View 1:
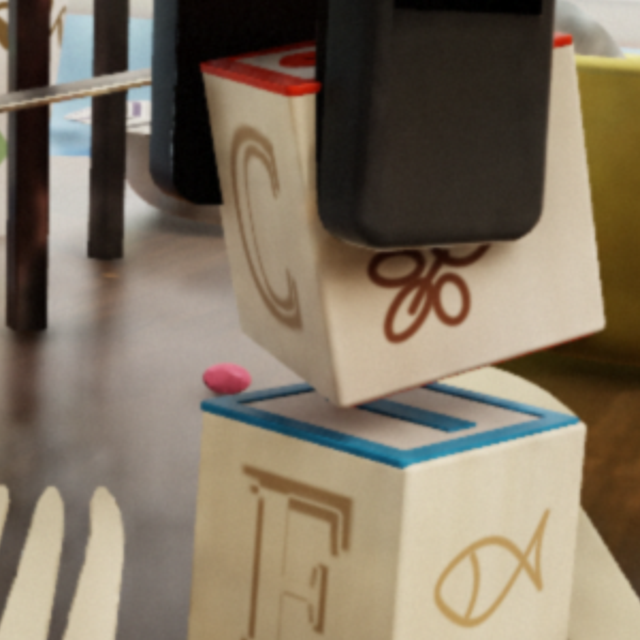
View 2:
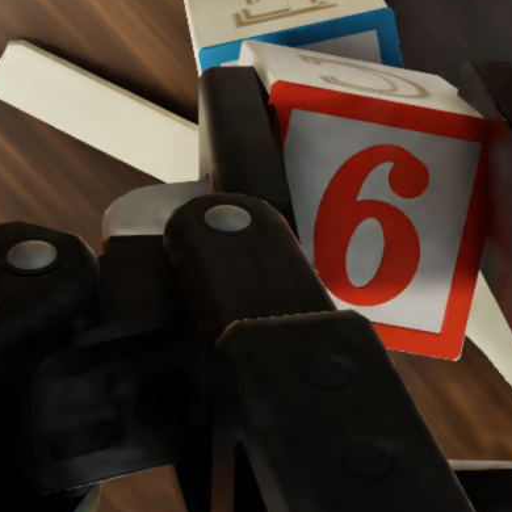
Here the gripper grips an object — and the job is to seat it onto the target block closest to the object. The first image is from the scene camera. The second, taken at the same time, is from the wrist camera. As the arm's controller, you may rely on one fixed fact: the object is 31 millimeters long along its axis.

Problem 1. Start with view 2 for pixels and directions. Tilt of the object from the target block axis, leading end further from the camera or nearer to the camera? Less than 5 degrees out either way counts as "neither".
further
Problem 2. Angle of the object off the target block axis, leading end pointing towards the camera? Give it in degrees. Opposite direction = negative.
-13
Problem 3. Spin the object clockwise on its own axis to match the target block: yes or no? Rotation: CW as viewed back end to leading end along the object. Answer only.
no
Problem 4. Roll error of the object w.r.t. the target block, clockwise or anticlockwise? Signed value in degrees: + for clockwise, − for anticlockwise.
24
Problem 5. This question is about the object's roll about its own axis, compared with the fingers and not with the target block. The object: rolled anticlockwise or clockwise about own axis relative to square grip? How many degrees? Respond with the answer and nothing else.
clockwise, 11 degrees
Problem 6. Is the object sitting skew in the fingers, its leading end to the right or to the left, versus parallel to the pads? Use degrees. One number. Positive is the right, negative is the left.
0
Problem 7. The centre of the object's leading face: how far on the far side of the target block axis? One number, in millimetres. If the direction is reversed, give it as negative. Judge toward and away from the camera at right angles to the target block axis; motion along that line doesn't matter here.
3
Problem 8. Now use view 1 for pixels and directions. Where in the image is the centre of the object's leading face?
(418, 333)
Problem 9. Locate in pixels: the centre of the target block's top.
(396, 408)
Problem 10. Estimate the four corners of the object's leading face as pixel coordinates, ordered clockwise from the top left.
(239, 335), (480, 270), (608, 331), (339, 413)
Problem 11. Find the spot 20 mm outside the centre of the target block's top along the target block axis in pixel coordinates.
(409, 218)
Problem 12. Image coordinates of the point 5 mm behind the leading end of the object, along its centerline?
(412, 288)
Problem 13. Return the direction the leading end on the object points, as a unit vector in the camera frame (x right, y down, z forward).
[0.10, 0.96, 0.27]
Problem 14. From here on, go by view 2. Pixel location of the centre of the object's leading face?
(321, 158)
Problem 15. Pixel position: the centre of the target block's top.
(309, 116)
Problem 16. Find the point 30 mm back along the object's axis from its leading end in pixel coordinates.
(362, 221)
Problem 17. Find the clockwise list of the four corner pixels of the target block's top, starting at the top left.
(191, 51), (393, 7), (423, 179), (230, 220)
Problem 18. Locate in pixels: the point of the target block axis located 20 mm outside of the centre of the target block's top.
(332, 185)
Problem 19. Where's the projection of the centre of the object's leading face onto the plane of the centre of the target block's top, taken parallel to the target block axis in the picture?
(312, 133)
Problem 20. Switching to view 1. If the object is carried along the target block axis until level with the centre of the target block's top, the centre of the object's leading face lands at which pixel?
(413, 404)
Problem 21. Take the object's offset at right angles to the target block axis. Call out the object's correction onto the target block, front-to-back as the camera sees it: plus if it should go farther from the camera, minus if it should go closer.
-2 mm
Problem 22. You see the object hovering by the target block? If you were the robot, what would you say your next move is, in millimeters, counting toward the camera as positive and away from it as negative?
+2 mm
